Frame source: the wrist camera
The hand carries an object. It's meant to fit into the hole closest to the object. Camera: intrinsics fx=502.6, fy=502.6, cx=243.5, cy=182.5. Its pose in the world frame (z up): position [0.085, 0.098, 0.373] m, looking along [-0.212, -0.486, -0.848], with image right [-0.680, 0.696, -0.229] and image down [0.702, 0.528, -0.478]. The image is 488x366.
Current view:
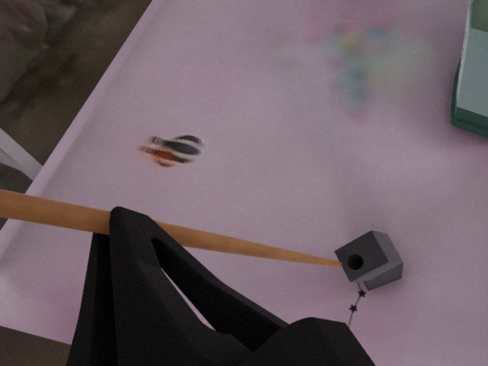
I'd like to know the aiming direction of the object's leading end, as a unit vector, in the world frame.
[-0.38, 0.05, -0.92]

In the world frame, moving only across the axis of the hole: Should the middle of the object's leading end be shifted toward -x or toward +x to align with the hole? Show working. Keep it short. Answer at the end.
Move toward the bottom of the picture ≈ -2.0 mm, along [0.74, 0.58, -0.34]
Move away from the viewer ≈ -6.1 mm, along [0.53, -0.82, -0.24]
x: -2.0 × 0.74 + -6.1 × 0.53 = -4.7 mm
Answer: -x

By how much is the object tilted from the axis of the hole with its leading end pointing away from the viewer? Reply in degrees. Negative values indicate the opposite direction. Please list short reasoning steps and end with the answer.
If it were straight, the object would be seen about 19° from end-on
It's seen about 20° from end-on
Its rear end leans 20 - 19 = 1° away from the viewer, so its leading end points toward the viewer
Answer: -1

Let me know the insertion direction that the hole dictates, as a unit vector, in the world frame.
[-0.41, 0.00, -0.91]

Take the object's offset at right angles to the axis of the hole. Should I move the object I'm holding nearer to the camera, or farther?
I should move it nearer.

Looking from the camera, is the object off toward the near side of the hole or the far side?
Far side

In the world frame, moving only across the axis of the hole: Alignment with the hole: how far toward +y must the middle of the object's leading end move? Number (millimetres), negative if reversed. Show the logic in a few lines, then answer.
Move toward the bottom of the picture ≈ -2.0 mm, along [0.74, 0.58, -0.34]
Move away from the viewer ≈ -6.1 mm, along [0.53, -0.82, -0.24]
y: -2.0 × 0.58 + -6.1 × -0.82 = 3.8 mm
Answer: 3.8

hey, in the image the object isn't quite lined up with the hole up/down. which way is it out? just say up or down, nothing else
down

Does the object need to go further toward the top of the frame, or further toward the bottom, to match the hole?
Further toward the top

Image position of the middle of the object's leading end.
[339, 264]

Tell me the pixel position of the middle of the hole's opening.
[355, 262]

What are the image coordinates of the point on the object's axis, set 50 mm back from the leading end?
[308, 259]

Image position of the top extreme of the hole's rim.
[354, 253]

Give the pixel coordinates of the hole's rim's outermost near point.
[362, 262]

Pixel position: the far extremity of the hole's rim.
[347, 261]

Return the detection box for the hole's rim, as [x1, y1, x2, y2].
[347, 254, 362, 270]

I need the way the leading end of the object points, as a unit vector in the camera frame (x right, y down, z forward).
[0.51, 0.20, 0.84]

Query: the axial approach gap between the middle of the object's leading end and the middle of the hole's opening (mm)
13.0 mm

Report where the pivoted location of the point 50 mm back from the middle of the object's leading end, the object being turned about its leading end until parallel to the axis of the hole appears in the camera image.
[309, 264]

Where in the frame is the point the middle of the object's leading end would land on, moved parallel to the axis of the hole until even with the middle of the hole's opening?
[345, 264]
